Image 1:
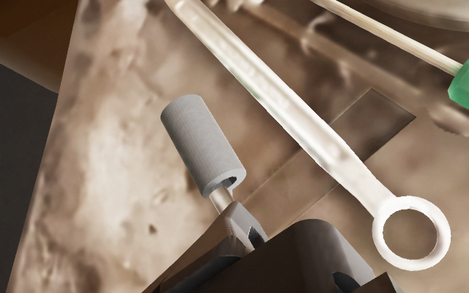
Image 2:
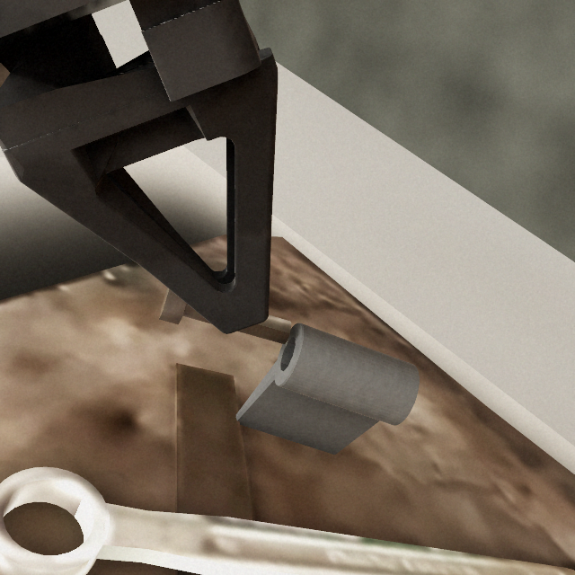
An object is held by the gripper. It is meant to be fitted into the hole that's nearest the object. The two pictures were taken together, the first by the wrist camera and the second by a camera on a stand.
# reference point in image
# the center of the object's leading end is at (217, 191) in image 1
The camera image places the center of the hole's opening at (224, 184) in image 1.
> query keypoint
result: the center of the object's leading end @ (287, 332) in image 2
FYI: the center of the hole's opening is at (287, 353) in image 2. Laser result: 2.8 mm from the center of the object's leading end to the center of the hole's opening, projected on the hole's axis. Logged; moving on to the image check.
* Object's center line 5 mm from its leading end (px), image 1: (223, 201)
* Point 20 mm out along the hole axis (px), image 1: (248, 226)
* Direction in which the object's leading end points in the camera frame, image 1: [-0.51, -0.79, 0.34]
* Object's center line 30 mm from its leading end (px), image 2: (194, 306)
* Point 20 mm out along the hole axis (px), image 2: (228, 333)
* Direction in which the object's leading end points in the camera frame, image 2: [0.93, 0.28, 0.22]
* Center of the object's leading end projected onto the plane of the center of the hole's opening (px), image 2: (295, 335)
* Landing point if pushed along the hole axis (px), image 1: (214, 185)

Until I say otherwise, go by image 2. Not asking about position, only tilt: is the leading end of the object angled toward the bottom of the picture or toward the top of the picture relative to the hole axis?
Up

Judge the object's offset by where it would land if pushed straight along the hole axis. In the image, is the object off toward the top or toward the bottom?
Top

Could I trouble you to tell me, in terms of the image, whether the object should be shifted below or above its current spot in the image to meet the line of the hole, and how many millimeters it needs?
Below, 6.2 mm
